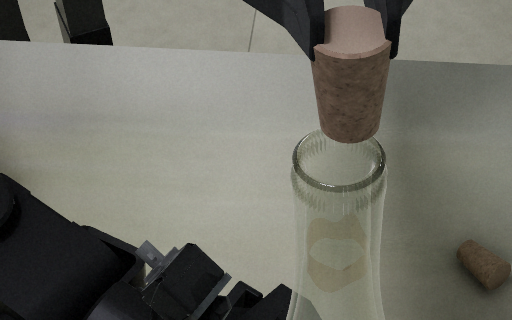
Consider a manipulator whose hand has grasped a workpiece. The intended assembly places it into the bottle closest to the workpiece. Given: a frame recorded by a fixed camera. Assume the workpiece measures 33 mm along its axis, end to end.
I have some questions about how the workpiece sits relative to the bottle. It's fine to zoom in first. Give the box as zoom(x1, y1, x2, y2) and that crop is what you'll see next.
zoom(230, 0, 480, 250)
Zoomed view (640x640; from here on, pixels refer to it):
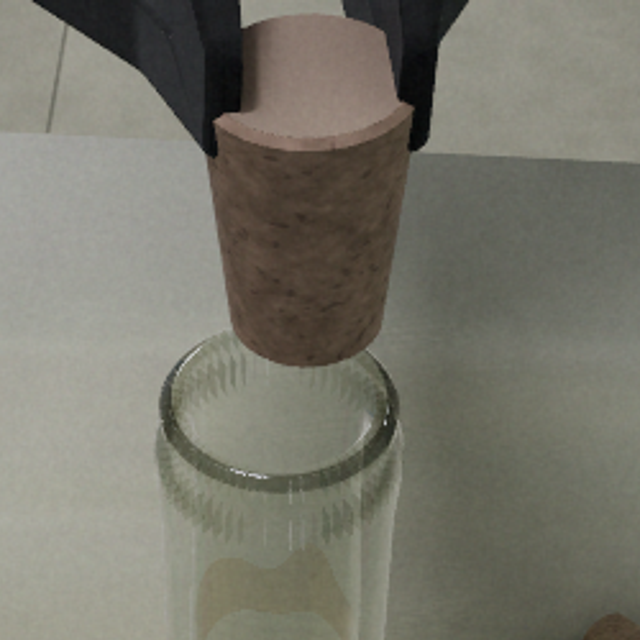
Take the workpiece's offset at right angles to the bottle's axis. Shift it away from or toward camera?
Away
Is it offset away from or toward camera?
Toward
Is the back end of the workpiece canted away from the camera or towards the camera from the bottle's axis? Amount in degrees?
away, 1.2°
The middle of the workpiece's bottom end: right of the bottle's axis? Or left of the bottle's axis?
right
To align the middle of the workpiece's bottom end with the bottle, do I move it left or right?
left
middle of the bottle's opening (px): [278, 397]
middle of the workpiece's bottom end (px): [306, 320]
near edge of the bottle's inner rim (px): [275, 467]
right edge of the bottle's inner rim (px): [374, 400]
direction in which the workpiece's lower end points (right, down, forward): [0.07, 0.72, 0.69]
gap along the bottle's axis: 13.6 mm
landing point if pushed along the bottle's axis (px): [303, 406]
